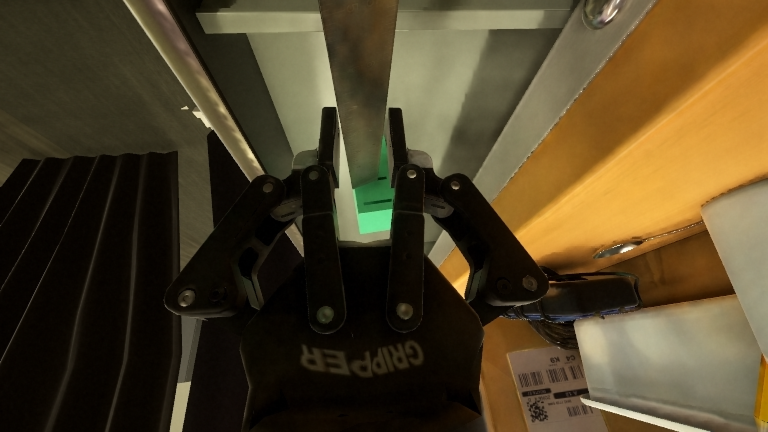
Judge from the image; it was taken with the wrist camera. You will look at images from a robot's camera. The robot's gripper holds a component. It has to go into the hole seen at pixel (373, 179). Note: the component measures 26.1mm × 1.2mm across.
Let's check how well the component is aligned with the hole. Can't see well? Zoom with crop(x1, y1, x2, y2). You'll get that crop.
crop(300, 90, 440, 230)
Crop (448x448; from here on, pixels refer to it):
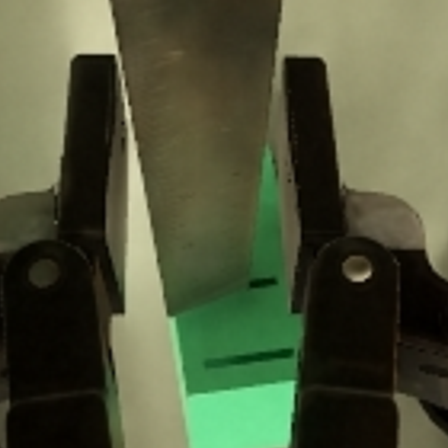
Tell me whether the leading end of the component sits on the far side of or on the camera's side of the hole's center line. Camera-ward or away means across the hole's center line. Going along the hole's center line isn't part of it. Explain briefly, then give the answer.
Leading end at (208, 301), hole at (234, 286)
Gap along the axis ≈ 11.1 mm
Pushed straight in, it lands at (208, 321)
Its miss has a component of 35.3 px towards the camera
Scale that way ≈ 2.66 px/mm
Offset = 35.3 / 2.66 = 13.3 mm
Answer: Camera's side
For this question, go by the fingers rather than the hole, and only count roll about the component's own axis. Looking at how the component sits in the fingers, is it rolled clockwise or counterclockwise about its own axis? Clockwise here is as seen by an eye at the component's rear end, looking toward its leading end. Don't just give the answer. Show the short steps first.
Across its leading end, its midline runs from (167, 317) to (248, 285)
Square in the fingers, that would run from (164, 302) to (251, 301)
So it's rolled about 21° counterclockwise
Answer: Counterclockwise
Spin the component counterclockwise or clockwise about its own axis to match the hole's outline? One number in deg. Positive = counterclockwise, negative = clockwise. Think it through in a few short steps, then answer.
Across its leading end, its midline runs from (167, 317) to (248, 285)
Matched to the hole, that would run from (164, 307) to (251, 295)
So it's rolled about 13° counterclockwise
Answer: -13
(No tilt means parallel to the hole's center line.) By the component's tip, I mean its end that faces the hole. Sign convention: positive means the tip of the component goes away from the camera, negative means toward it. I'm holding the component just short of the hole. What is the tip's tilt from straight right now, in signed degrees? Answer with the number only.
16
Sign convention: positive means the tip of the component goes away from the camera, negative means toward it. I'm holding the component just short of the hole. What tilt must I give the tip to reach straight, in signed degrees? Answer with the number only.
-16
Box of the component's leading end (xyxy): [166, 284, 248, 319]
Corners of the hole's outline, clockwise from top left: (189, 288), (276, 276), (278, 285), (191, 296)
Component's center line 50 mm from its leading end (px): (206, 237)
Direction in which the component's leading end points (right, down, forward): [-0.06, 0.20, 0.98]
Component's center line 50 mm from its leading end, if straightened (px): (206, 188)
